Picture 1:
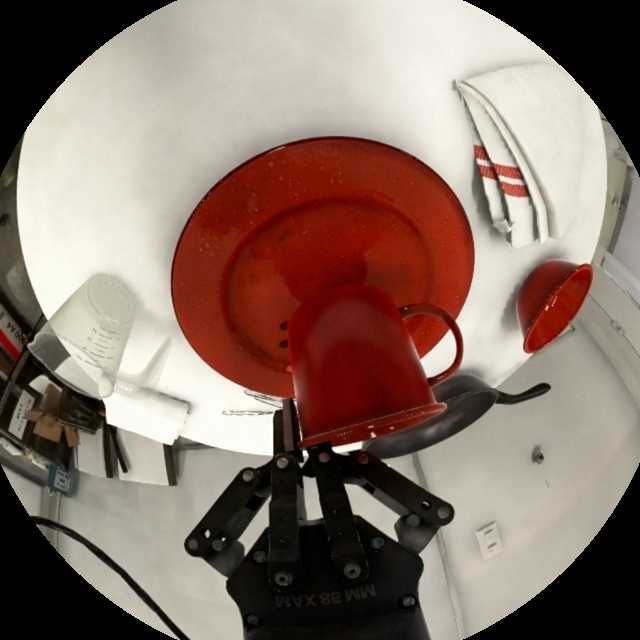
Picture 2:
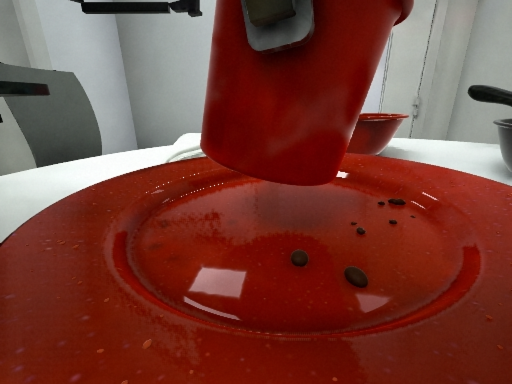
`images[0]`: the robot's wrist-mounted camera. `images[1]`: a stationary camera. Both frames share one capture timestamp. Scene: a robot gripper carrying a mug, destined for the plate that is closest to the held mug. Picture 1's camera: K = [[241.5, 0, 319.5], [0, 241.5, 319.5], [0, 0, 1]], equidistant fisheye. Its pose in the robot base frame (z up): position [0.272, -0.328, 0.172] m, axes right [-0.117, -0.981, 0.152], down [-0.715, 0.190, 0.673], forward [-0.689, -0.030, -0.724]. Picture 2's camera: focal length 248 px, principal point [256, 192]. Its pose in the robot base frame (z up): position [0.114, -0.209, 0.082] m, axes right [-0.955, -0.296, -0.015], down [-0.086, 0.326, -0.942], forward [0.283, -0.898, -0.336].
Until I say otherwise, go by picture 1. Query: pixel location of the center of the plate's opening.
[337, 305]
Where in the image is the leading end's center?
[342, 321]
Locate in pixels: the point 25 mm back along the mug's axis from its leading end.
[350, 351]
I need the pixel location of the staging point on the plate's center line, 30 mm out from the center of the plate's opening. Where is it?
[346, 332]
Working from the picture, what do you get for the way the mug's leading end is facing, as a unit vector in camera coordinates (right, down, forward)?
[-0.19, -0.82, 0.55]
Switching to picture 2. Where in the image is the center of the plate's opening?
[269, 189]
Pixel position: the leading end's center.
[268, 159]
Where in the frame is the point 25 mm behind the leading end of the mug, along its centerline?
[278, 116]
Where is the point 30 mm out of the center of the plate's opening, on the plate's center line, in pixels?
[269, 140]
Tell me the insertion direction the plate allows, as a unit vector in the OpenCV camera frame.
[0.02, 0.94, 0.34]
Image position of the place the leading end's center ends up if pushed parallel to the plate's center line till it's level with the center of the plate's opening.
[267, 190]
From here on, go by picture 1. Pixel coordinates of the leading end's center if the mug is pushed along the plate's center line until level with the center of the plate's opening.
[336, 304]
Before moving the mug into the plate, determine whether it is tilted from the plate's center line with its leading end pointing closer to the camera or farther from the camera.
Closer
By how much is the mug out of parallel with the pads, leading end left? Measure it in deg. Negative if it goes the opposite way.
+1
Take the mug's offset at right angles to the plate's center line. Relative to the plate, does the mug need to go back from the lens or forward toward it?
Back from the lens, 1 mm.
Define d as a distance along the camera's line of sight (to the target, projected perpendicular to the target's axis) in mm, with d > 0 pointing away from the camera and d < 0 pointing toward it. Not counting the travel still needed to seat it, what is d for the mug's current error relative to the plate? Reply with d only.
-1
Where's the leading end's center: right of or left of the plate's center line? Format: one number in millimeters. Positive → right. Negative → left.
0
